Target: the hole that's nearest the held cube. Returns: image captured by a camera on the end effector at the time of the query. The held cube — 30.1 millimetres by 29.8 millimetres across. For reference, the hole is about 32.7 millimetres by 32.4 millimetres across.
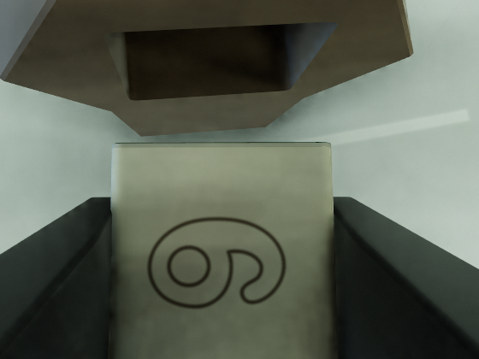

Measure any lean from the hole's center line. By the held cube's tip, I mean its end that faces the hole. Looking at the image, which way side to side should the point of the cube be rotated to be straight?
Left
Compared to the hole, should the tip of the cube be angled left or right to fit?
Left.
